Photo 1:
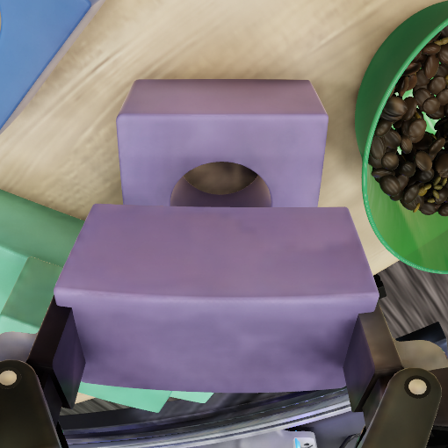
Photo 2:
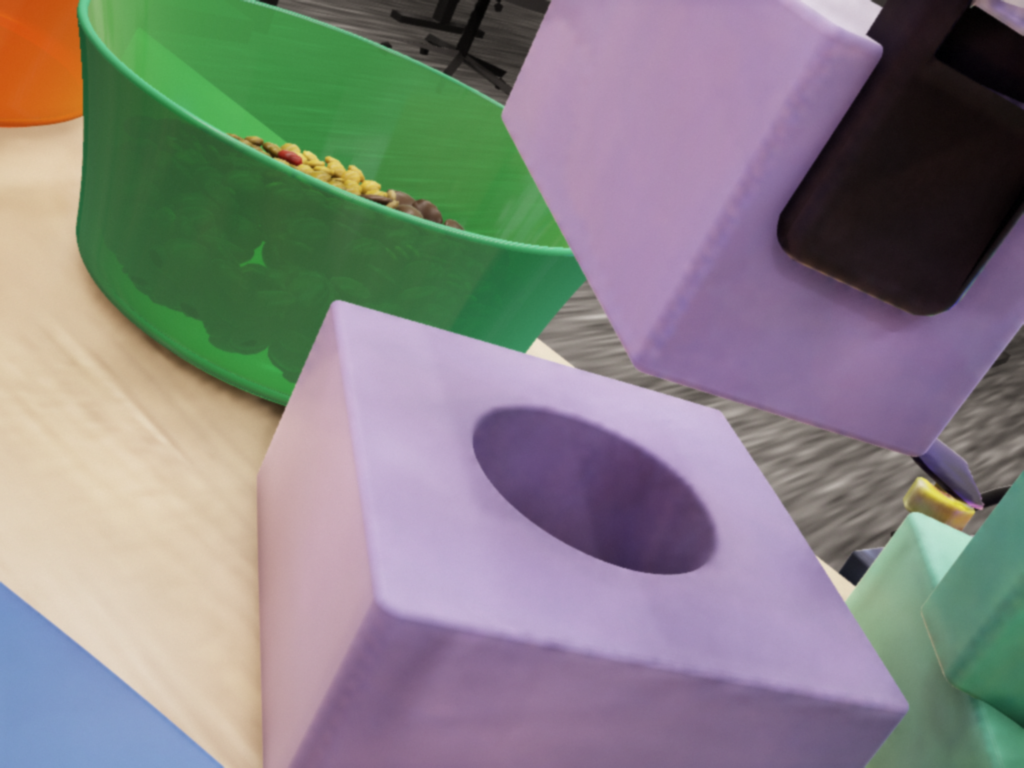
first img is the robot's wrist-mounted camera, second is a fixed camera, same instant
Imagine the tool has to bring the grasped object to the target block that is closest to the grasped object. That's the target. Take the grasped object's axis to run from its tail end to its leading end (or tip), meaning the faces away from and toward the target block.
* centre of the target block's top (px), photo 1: [220, 206]
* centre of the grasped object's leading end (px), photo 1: [218, 256]
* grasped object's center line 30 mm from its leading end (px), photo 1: [216, 328]
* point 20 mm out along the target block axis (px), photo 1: [221, 238]
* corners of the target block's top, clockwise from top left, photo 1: [113, 113], [330, 114], [307, 278], [130, 276]
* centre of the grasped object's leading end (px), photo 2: [678, 263]
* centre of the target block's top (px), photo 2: [595, 482]
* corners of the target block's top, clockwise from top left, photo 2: [332, 291], [723, 409], [921, 717], [375, 606]
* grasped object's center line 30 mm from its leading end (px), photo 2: [793, 53]
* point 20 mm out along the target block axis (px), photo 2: [656, 370]
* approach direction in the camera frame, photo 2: [-0.40, 0.82, 0.41]
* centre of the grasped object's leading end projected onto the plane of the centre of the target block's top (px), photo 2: [565, 477]
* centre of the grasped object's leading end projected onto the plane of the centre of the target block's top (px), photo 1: [218, 194]
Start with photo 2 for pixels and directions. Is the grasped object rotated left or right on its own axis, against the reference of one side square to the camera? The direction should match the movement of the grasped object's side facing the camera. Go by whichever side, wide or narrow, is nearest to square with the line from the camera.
right
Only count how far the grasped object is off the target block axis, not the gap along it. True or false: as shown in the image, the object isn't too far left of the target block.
False
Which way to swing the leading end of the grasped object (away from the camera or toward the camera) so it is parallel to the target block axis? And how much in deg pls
toward, 0.7 degrees
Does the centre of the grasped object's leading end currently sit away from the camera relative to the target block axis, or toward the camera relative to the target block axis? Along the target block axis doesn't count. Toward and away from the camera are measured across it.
toward
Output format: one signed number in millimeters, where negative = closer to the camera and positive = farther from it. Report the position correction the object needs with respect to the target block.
3.4
